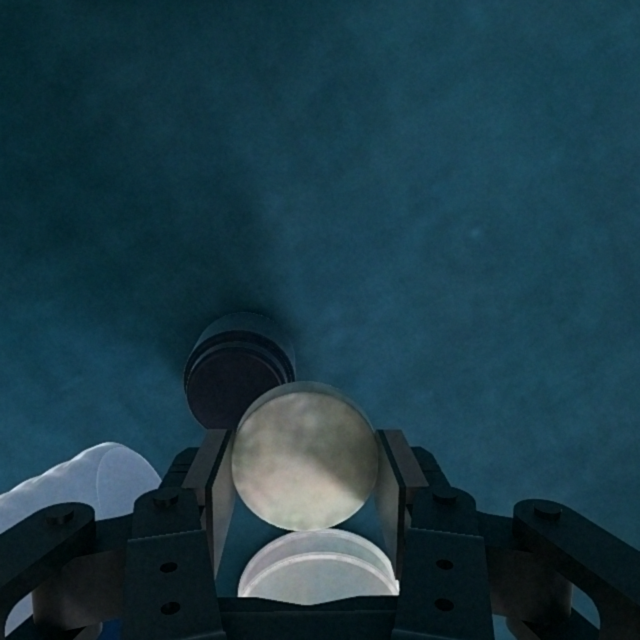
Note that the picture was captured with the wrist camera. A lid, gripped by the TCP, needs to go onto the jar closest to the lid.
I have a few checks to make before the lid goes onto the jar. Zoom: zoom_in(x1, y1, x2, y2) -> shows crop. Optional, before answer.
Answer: zoom_in(140, 290, 490, 640)
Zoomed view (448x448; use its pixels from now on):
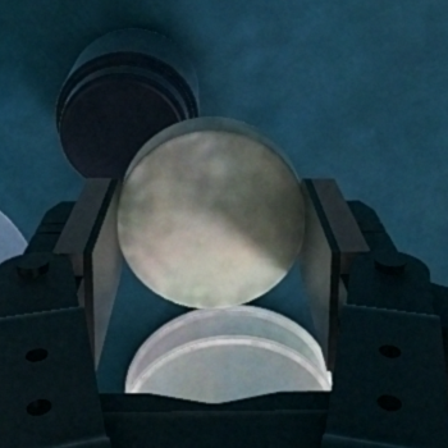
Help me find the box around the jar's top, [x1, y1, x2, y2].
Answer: [59, 76, 187, 192]
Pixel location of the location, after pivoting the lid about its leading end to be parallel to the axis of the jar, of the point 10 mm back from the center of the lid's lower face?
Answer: [212, 227]
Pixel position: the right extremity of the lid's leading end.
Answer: [300, 211]
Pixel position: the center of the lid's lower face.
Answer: [211, 202]
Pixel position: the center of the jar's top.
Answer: [123, 136]
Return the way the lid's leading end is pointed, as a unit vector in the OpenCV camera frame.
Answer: [-0.03, -0.18, 0.98]
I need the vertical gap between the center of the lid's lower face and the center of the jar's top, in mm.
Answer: 35 mm
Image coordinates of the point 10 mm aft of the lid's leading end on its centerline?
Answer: [211, 222]
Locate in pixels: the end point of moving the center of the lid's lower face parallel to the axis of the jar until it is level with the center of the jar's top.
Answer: [210, 134]
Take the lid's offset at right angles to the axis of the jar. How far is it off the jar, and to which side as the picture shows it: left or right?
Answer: 23 mm to the right
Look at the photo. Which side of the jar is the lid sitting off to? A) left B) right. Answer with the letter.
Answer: B
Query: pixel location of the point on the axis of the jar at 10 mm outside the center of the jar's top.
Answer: [119, 153]
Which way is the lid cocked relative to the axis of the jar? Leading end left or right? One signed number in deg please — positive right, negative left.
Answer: 1.4
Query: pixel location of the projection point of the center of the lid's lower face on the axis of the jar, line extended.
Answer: [106, 204]
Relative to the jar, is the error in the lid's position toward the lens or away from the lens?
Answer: Toward the lens
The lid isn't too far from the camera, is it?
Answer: No, it isn't.
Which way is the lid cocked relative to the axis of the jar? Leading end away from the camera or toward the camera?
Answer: away
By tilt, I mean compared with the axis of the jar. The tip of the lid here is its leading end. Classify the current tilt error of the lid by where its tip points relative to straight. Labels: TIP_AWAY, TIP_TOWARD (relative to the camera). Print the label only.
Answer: TIP_AWAY
